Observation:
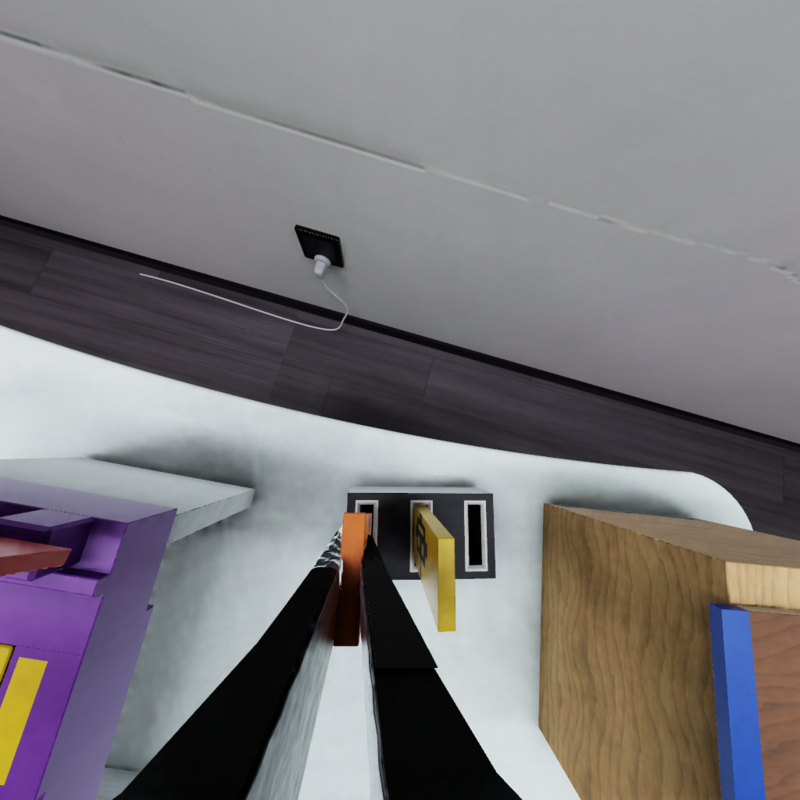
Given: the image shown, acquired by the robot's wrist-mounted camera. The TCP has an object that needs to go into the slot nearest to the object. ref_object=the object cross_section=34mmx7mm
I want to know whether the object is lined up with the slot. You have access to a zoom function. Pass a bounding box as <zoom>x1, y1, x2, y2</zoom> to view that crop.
<zoom>150, 430, 460, 740</zoom>
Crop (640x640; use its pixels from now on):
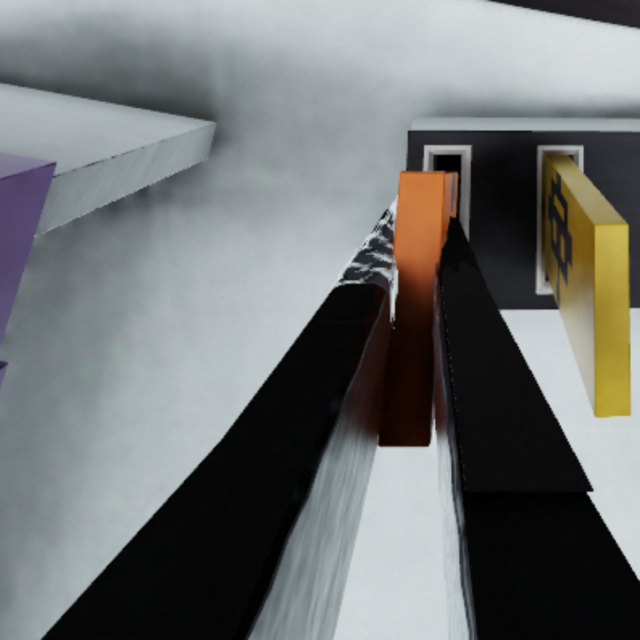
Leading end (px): [442, 236]
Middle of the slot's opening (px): [445, 218]
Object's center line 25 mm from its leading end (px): [438, 246]
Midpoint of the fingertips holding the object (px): [423, 247]
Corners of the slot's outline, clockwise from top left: [430, 151], [465, 151], [461, 288], [424, 288]
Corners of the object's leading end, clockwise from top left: [434, 171], [458, 172], [451, 305], [426, 305]
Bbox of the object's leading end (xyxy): [426, 171, 458, 305]
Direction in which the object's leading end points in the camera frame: [-0.07, 0.36, 0.93]
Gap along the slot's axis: 6.1 mm
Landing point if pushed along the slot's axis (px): [443, 229]
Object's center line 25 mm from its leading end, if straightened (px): [438, 269]
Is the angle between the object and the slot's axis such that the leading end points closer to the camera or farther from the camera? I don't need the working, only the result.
Farther
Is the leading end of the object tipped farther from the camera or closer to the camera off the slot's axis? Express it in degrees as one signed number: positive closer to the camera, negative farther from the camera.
-11
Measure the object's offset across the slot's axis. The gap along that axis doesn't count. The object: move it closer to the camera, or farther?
Closer
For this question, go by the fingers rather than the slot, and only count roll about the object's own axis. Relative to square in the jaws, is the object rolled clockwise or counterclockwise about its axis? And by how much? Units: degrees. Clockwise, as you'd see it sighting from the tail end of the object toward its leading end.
1° clockwise
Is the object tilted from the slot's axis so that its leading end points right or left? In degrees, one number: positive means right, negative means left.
+2
